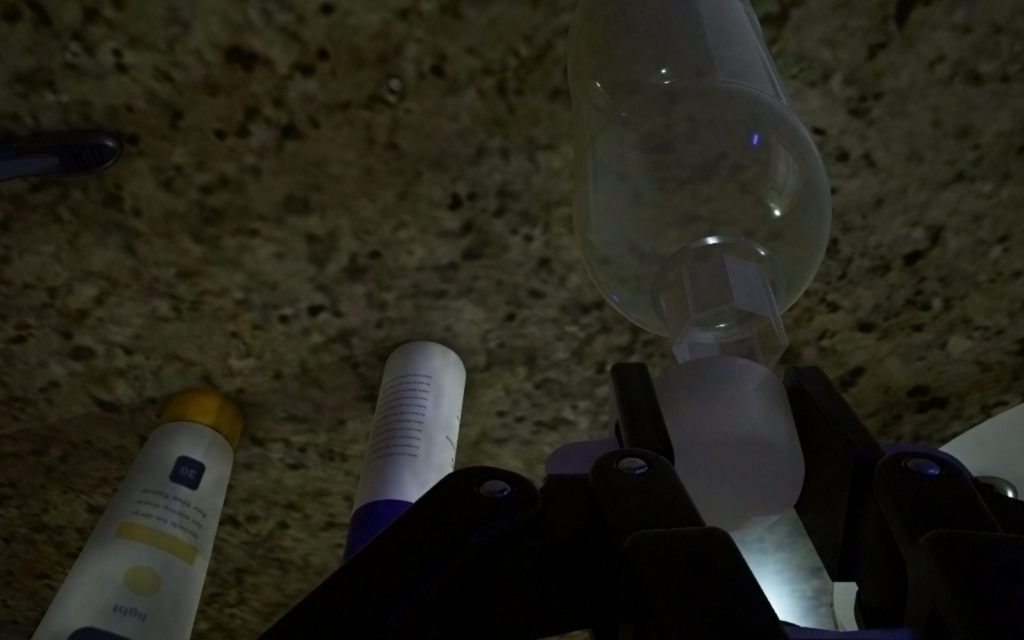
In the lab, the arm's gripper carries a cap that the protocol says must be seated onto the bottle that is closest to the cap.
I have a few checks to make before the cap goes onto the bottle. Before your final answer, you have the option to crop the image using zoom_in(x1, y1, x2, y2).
zoom_in(550, 270, 860, 580)
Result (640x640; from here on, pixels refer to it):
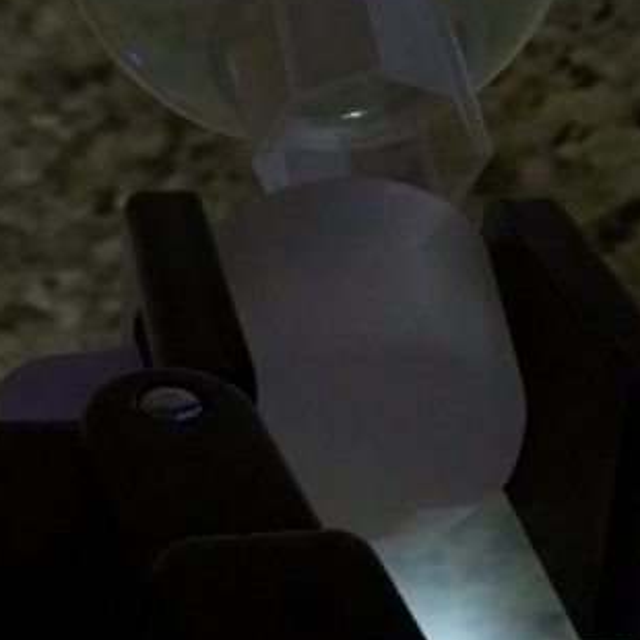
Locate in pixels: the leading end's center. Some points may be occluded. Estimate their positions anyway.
[334, 292]
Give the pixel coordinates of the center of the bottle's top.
[372, 158]
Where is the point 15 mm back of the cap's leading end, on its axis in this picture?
[357, 417]
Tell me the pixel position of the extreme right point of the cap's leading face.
[492, 262]
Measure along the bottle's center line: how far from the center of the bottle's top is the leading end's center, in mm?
15 mm
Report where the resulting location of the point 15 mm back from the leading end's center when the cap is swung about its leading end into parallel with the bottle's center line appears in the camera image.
[359, 418]
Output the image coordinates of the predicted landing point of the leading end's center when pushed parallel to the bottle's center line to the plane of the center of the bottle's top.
[312, 181]
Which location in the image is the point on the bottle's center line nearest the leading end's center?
[399, 268]
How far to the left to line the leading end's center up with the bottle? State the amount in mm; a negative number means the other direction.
-6
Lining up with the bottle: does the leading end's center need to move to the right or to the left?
right
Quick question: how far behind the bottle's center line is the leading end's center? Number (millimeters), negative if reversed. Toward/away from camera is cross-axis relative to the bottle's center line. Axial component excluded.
1
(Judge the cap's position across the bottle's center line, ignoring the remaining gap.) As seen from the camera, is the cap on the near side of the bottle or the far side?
far
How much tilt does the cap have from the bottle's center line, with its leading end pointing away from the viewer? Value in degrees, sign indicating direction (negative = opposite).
1
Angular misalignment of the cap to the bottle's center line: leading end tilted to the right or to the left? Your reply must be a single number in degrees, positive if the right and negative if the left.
0
